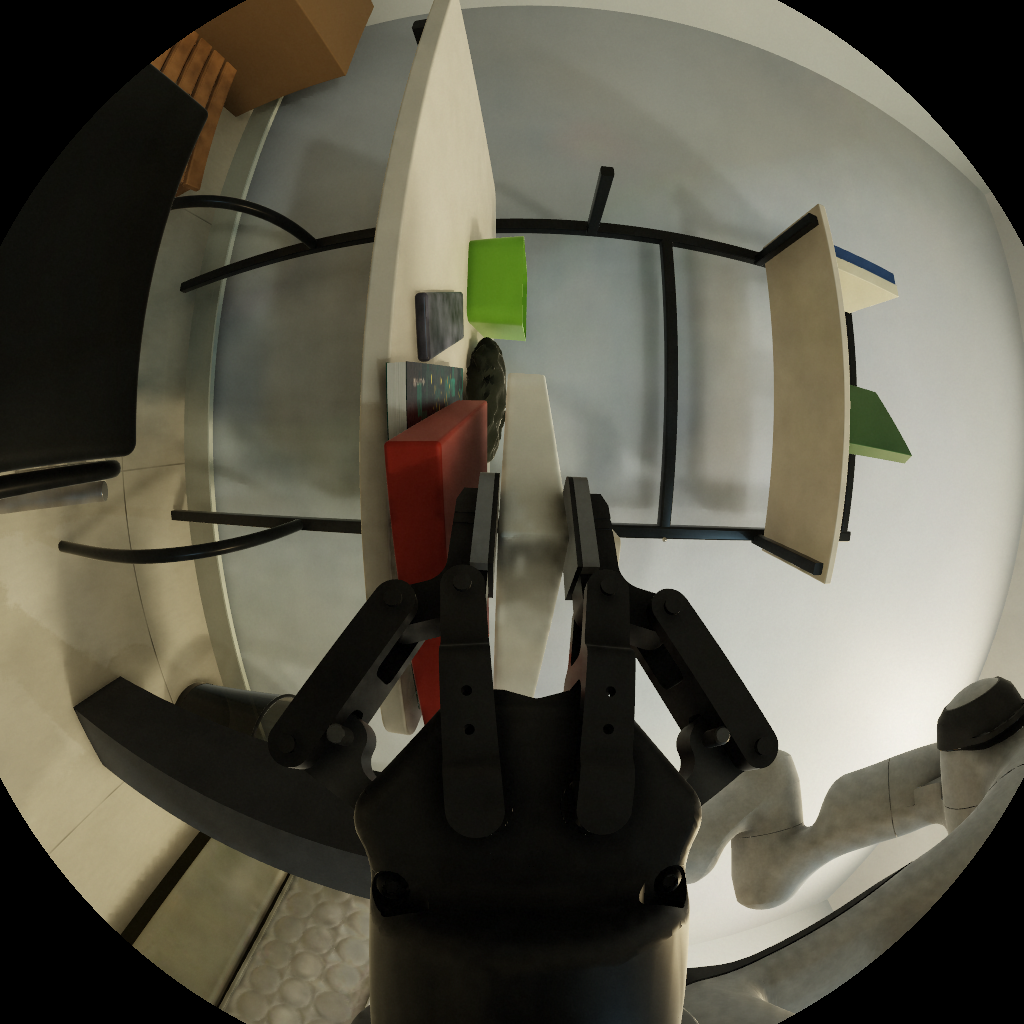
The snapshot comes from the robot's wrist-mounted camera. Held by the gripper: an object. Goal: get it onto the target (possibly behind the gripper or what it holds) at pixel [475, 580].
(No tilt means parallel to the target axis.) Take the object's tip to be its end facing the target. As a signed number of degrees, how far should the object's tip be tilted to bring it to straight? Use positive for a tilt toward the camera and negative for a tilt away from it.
-4.1°
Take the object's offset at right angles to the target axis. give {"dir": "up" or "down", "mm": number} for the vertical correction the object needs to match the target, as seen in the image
{"dir": "down", "mm": 6.7}
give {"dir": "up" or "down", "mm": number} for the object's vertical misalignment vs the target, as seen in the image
{"dir": "up", "mm": 6.7}
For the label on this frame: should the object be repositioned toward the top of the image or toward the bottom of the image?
Bottom
